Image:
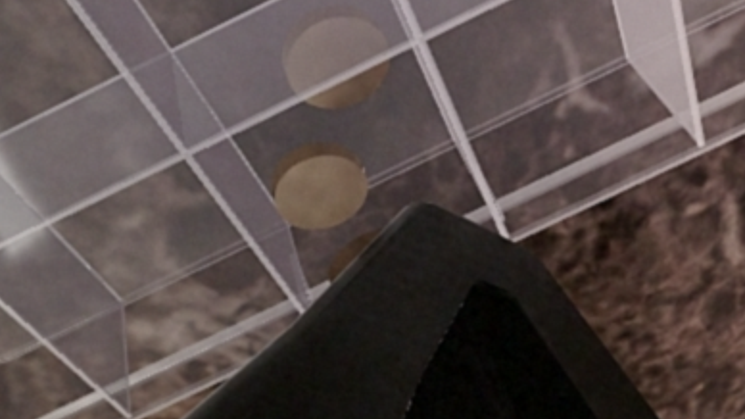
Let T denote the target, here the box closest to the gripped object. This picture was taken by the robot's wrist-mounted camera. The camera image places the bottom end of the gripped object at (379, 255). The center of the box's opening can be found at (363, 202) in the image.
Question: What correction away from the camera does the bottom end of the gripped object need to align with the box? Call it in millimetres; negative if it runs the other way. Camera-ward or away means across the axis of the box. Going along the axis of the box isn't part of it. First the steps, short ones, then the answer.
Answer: Leading end at (379, 255), box at (363, 202)
Gap along the axis ≈ 2.5 mm
Pushed straight in, it lands at (373, 240)
Its miss has a component of 39.8 px farther from the camera
Scale that way ≈ 6.64 px/mm
Offset = 39.8 / 6.64 = 6.0 mm
So: -6.0
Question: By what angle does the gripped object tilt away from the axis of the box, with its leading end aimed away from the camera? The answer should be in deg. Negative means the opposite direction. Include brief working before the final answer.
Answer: Leading end at (379, 255)
10 mm back along its center line: (404, 327)
If it were straight, that would be at (403, 322)
The difference has a component of 4.7 px farther from the camera
At about 6.33 px/mm, that's 4.7 / 6.33 = 0.7 mm
Its back end leans asin(0.7 / 10) = 4° that way, so its leading end points closer to the camera
So: -4
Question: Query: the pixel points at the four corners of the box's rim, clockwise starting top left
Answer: (192, 155), (418, 44), (503, 240), (318, 327)
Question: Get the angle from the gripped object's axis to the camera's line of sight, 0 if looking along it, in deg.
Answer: 50
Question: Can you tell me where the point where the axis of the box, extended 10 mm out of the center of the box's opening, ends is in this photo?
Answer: (386, 265)
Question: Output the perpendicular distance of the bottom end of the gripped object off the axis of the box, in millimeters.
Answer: 6.0
